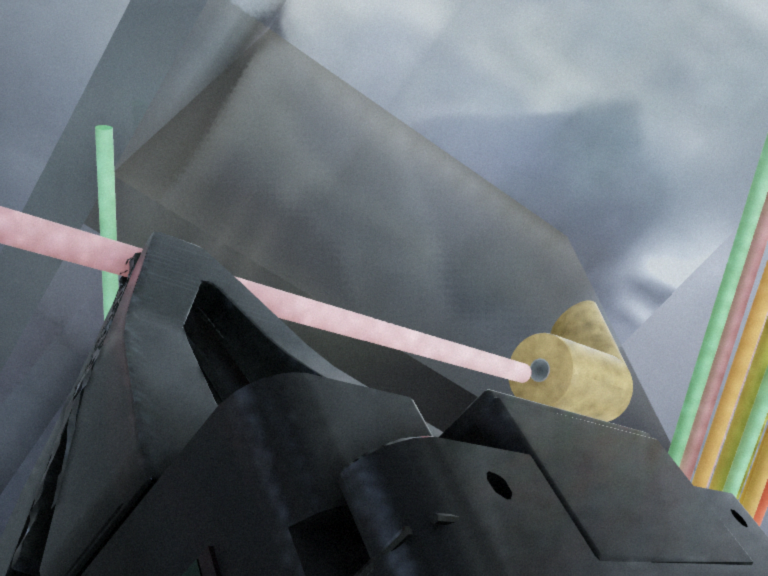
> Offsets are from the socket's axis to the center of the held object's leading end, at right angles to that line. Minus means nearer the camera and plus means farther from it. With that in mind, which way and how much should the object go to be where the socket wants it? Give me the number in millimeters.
+2 mm
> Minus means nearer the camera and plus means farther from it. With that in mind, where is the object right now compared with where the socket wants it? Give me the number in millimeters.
-2 mm
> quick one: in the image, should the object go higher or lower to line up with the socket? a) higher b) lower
a
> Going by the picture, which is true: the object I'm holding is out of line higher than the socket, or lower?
lower
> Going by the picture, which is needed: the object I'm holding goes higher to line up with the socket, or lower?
higher
